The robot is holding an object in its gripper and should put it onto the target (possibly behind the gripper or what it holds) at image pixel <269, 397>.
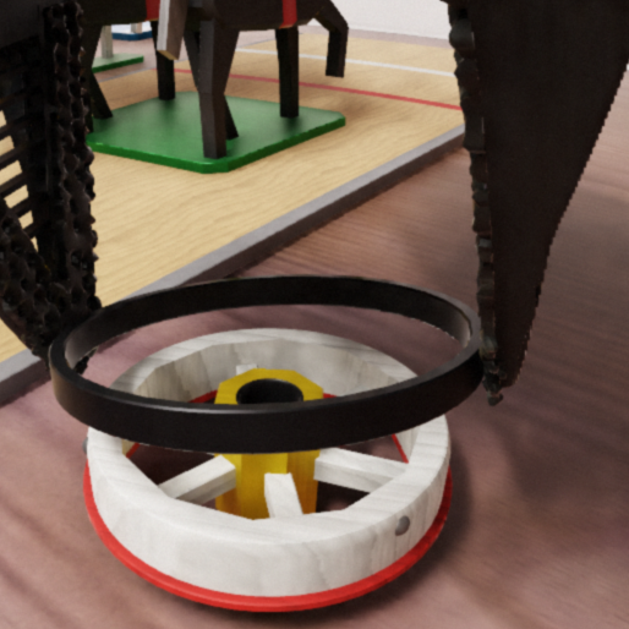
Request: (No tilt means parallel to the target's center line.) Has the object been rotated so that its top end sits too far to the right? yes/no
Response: no
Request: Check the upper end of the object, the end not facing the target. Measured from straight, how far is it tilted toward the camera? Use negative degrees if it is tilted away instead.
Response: -12°
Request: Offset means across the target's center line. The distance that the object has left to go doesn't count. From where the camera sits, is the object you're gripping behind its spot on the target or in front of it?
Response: In front
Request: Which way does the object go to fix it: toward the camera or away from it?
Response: Away from the camera, 2 mm.
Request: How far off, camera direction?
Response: 2 mm too close to the camera.
